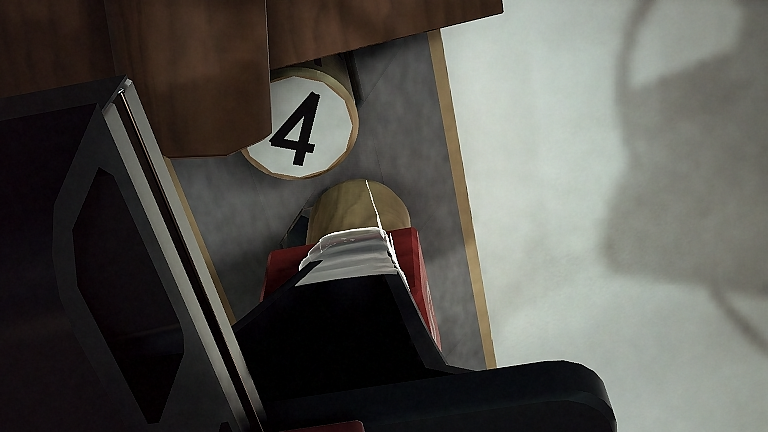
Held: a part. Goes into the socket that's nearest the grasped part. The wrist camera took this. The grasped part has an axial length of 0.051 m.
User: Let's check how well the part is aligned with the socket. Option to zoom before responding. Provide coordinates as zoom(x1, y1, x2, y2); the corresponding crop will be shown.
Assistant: zoom(150, 60, 460, 370)
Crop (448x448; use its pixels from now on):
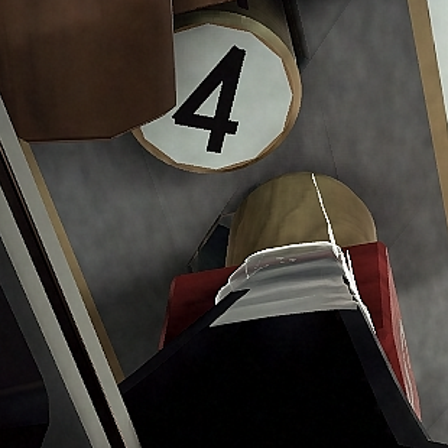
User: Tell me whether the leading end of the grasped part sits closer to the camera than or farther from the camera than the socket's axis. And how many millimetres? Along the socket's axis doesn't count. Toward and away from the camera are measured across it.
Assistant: closer, 10.7 mm
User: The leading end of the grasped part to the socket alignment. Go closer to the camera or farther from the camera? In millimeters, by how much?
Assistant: farther, 10.7 mm
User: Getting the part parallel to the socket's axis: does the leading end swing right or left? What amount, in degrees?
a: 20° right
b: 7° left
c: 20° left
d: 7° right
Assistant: b
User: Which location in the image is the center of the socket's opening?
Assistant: (274, 275)
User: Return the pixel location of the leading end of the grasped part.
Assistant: (303, 225)
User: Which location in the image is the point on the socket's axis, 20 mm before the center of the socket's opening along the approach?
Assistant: (284, 348)
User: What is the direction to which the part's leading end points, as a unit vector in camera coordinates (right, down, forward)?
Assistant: [-0.01, -0.54, 0.84]
